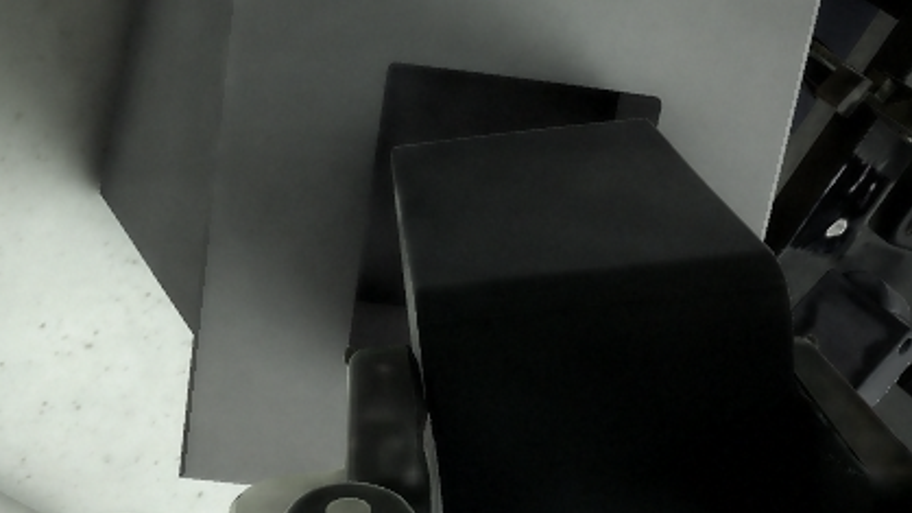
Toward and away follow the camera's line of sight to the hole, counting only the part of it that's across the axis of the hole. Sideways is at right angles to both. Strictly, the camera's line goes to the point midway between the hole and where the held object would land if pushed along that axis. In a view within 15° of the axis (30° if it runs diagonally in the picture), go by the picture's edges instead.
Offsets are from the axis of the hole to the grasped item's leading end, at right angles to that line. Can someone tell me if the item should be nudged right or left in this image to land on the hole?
It should be nudged left.
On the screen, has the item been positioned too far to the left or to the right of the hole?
It has been positioned too far to the right.
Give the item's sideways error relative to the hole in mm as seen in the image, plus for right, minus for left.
+2.3 mm
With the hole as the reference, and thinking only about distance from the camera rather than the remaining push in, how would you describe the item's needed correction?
Closer to the camera
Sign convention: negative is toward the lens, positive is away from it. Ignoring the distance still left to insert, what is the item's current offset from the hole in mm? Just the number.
5.6
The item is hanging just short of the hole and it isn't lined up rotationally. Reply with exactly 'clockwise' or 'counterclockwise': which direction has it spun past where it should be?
counterclockwise
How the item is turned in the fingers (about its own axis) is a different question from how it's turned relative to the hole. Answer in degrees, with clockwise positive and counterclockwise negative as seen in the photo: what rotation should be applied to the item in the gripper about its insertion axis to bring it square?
+6°
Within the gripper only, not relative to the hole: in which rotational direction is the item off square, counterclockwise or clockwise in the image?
Counterclockwise
